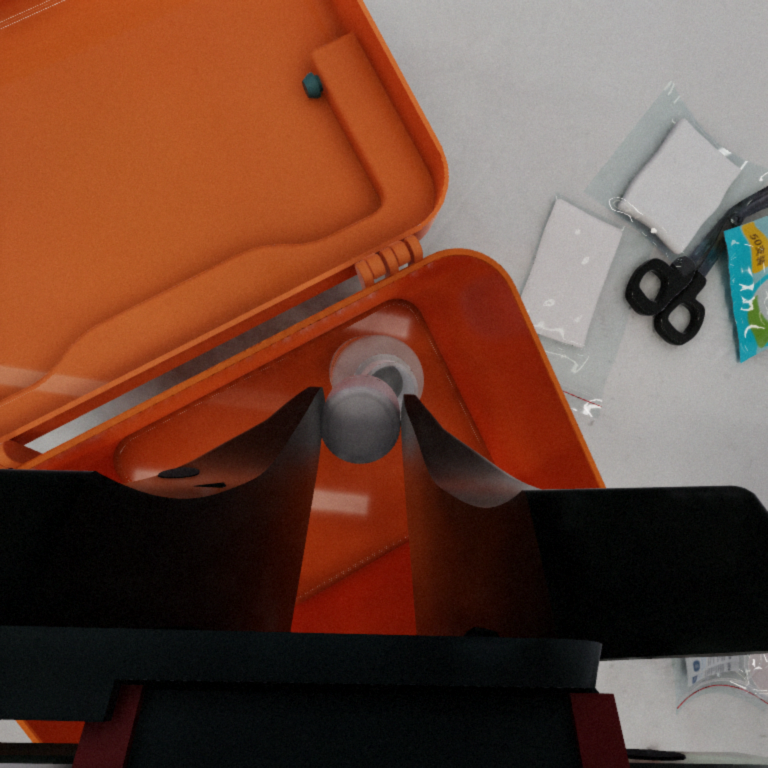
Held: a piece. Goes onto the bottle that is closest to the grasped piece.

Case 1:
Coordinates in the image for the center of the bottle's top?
x=390, y=390
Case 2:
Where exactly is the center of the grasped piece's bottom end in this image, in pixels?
x=362, y=411
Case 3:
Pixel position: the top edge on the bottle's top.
x=390, y=361
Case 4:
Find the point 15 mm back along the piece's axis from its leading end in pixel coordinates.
x=360, y=422
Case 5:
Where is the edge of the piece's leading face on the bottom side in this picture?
x=362, y=446
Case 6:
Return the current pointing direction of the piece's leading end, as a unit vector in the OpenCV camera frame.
[-0.01, -0.19, 0.98]
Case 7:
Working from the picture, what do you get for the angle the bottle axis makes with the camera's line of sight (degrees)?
11°
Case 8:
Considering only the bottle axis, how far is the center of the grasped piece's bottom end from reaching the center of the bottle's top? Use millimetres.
Can't tell exactly when looking along the axis: probably 3 to 21 mm. A look from the side would settle it.
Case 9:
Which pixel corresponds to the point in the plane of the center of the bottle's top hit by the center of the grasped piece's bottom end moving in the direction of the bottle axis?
x=359, y=406
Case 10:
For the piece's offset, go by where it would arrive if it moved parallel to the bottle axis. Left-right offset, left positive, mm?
13 mm
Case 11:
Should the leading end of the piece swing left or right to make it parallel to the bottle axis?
Left
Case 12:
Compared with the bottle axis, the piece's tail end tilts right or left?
Left
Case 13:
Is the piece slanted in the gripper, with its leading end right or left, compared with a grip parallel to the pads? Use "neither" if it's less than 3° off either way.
neither
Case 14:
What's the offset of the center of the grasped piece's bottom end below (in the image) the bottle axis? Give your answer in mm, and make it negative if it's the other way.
6
